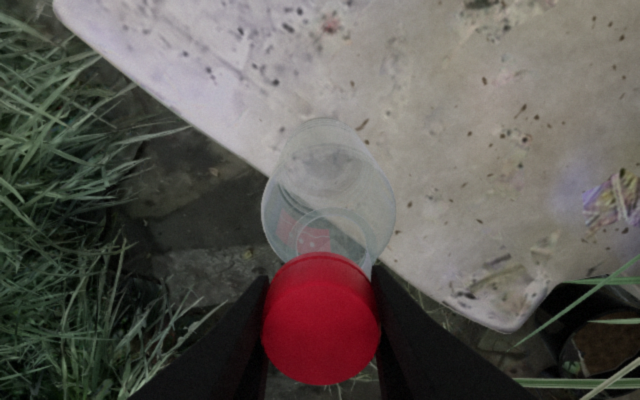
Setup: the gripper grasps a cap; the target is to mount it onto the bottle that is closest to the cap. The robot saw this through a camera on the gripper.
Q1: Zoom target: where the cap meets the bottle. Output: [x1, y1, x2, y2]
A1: [250, 200, 410, 360]
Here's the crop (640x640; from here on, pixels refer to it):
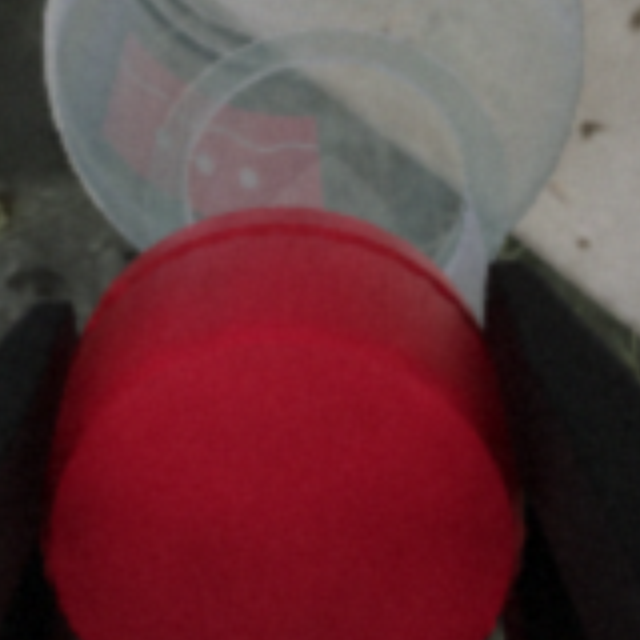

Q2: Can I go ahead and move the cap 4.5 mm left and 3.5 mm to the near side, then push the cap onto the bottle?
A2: No. That move goes the wrong way. Swing the cap's rear end 2 degrees to the far side, pivoting on its leading end. Shift the cap 4.5 mm right and 3.5 mm to the near side. Then guide it straight on.
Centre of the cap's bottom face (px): (282, 401)
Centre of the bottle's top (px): (335, 289)
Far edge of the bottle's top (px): (341, 424)
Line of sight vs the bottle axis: 29 degrees
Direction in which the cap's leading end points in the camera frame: [0.01, -0.28, 0.96]
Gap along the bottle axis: 10.2 mm
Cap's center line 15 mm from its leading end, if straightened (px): (285, 530)
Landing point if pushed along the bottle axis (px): (281, 330)
